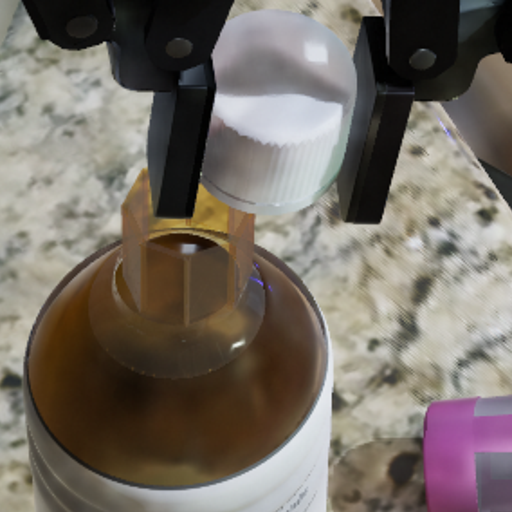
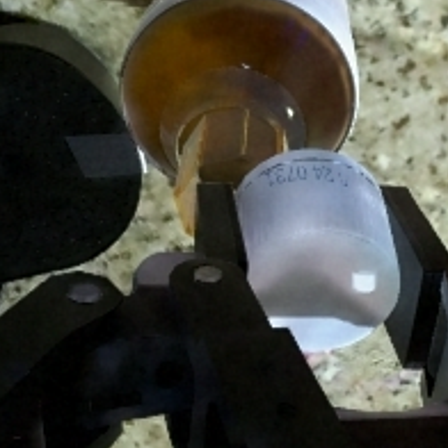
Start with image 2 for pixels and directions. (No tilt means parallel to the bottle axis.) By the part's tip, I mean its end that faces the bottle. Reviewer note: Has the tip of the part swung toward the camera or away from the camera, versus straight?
The tip has swung 5.5° toward the camera.
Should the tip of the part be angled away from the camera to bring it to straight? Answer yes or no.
yes
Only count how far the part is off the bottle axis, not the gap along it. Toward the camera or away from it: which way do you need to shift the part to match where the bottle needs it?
Away
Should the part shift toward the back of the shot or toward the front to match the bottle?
Toward the back
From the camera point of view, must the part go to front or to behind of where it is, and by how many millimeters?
To behind, 5 mm
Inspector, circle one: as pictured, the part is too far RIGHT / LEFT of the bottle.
Right
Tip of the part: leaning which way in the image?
Left
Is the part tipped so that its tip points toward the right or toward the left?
Its tip points toward the left.
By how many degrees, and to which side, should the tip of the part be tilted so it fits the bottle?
3.0° to the right
